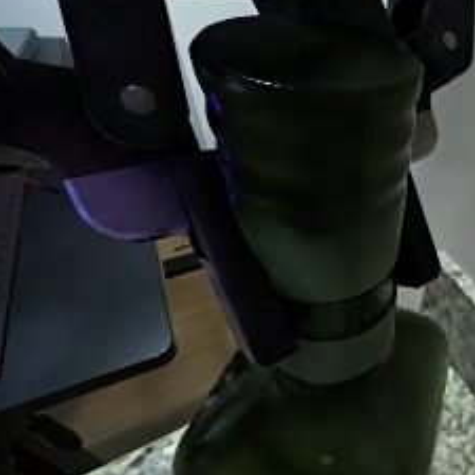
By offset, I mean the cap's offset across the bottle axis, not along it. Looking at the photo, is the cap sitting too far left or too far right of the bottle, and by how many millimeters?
Too far left, 0.8 mm
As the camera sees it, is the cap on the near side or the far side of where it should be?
the far side
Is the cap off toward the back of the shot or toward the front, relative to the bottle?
Toward the back
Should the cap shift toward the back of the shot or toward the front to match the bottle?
Toward the front
